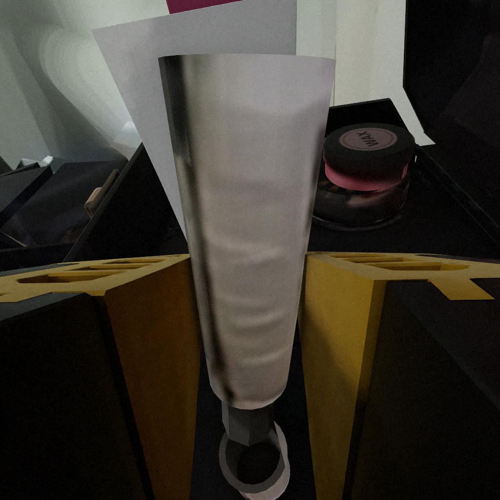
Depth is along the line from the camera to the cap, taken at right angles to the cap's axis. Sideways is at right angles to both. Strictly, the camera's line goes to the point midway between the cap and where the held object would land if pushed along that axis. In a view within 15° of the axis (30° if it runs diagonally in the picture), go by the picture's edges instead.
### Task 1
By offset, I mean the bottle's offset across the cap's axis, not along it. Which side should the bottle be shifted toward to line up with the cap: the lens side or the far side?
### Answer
the lens side
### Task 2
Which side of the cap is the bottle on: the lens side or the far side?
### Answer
the far side
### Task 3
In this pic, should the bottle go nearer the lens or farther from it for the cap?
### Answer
Nearer
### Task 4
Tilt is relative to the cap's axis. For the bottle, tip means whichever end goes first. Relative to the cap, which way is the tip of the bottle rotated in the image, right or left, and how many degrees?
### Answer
Left, 13 degrees
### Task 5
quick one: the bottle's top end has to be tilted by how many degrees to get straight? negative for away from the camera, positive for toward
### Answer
+9°
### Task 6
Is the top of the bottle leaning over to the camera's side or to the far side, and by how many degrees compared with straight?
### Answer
To the far side, 9 degrees.
